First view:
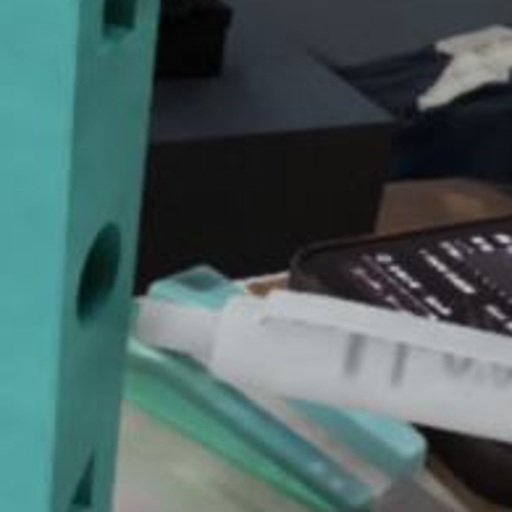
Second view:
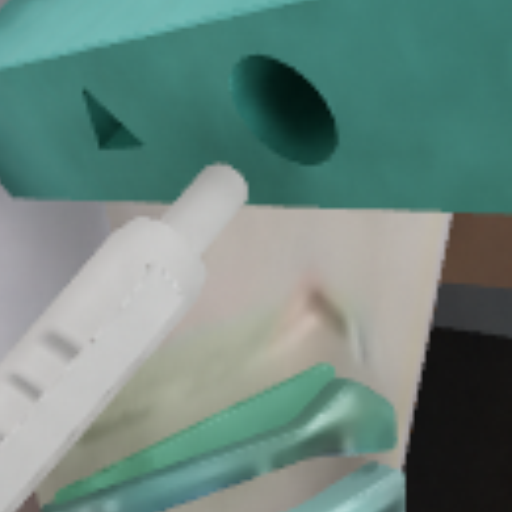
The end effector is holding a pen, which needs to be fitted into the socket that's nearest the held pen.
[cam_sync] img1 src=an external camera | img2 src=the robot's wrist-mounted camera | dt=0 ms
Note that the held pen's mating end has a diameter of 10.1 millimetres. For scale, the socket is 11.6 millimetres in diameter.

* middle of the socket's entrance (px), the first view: (99, 276)
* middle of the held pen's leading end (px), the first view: (141, 319)
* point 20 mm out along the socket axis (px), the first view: (286, 326)
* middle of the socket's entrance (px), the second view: (282, 111)
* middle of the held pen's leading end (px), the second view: (230, 179)
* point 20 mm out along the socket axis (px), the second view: (122, 276)
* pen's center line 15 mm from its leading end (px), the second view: (127, 298)
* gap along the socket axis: 3.4 mm
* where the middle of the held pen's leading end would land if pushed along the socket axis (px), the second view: (255, 153)
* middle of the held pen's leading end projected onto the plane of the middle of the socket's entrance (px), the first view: (111, 311)
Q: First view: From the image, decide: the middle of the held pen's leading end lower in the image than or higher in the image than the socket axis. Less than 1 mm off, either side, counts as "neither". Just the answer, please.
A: lower
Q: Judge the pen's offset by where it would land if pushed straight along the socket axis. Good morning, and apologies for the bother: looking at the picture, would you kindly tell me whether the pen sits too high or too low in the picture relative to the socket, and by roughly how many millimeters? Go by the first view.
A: Too low, by 3.4 mm
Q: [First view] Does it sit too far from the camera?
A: Yes.
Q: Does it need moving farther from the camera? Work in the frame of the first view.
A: No.
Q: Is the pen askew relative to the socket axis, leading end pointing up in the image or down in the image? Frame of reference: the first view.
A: down
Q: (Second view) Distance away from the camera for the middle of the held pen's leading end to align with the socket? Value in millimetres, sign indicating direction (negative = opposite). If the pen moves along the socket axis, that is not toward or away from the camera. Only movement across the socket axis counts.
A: -8.0
